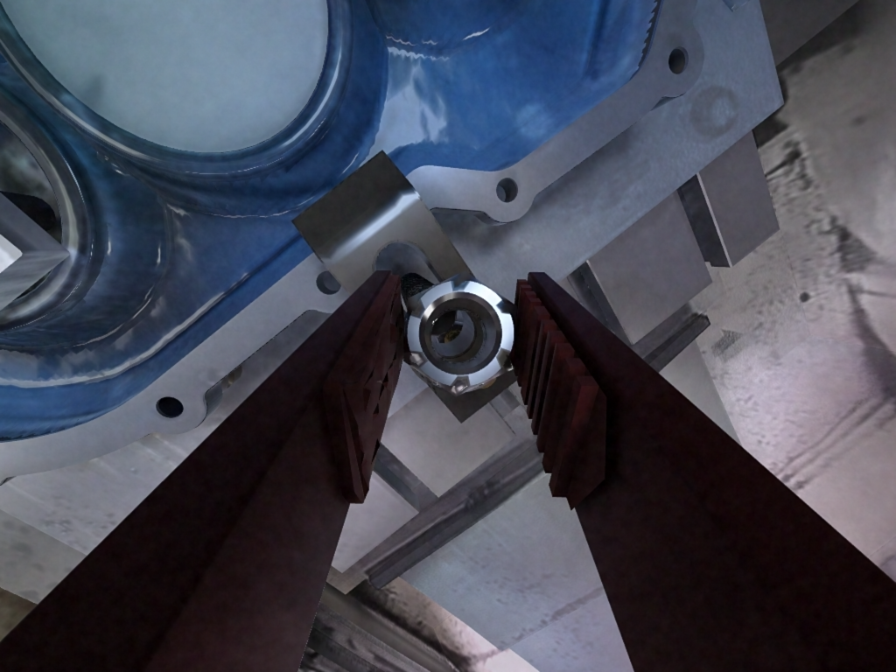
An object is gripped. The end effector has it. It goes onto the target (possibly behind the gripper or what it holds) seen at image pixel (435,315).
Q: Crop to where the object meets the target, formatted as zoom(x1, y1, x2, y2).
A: zoom(370, 240, 530, 400)
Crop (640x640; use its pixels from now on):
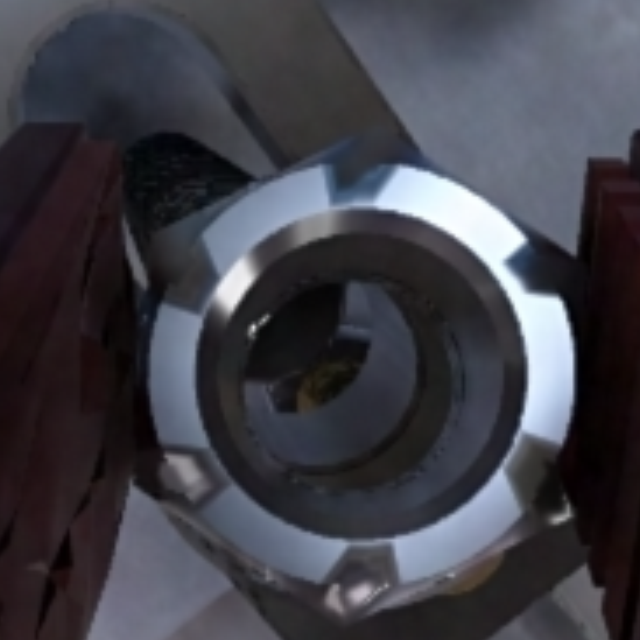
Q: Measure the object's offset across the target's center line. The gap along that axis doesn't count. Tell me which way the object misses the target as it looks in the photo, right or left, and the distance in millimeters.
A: Right, 6 millimeters
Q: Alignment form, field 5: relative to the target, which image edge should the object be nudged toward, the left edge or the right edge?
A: Left edge
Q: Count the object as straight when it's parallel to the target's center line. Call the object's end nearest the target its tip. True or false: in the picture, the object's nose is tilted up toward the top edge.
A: False
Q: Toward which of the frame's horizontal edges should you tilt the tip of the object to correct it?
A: Toward the top edge
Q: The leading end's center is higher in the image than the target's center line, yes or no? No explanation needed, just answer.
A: no
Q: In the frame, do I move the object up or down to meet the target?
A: up
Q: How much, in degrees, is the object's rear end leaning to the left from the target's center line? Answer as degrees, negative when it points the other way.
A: 11
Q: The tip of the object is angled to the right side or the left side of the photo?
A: It is angled to the right side.
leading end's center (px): (348, 385)
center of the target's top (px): (260, 300)
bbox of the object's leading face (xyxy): [128, 167, 568, 606]
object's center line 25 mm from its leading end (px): (361, 373)
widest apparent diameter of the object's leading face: 441 px
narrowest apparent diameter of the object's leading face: 437 px
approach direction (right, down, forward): [-0.19, -0.26, 0.95]
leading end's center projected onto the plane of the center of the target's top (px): (332, 366)
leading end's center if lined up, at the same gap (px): (272, 316)
